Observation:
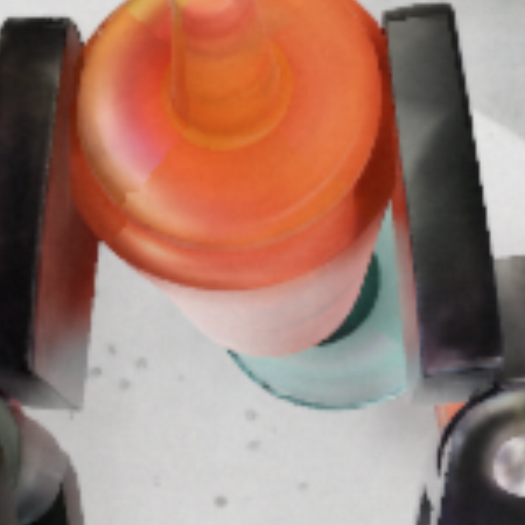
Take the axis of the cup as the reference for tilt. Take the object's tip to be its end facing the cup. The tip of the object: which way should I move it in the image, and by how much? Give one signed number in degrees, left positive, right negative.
4°
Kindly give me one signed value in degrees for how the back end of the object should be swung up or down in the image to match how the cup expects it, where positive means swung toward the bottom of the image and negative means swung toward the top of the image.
+7°
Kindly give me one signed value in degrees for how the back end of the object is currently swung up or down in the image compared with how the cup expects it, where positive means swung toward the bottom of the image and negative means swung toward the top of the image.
-7°
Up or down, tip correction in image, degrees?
Up 7°
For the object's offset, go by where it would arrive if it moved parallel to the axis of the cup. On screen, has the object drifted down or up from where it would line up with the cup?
Up
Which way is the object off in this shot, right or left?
It's off to the left.
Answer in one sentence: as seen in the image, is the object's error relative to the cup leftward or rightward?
Its error is leftward.
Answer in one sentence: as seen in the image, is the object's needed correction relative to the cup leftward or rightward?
Its needed correction is rightward.
